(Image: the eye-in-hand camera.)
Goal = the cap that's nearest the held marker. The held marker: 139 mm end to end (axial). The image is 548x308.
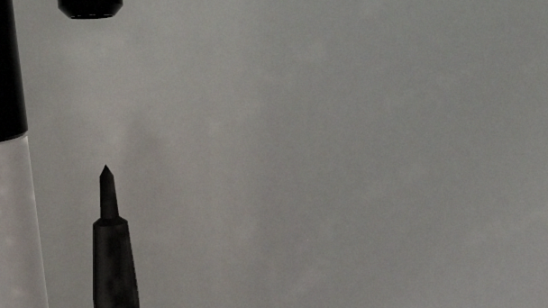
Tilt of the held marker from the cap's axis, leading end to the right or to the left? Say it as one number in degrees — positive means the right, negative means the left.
0
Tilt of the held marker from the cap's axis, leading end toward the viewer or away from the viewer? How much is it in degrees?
10° away
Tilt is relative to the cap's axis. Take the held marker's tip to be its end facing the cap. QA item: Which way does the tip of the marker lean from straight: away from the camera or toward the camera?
The tip leans 10° away from the camera.
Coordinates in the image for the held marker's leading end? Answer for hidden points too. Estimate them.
[105, 164]
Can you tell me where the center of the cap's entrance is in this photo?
[91, 17]
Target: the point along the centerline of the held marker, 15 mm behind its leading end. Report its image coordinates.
[112, 251]
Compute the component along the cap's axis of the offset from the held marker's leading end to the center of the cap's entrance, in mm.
23.5
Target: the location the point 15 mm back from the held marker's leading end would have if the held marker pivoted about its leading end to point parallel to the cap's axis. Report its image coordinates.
[111, 245]
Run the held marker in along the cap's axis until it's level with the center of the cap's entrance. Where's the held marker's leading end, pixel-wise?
[94, 15]
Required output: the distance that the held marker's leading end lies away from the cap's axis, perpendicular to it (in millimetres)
1.9
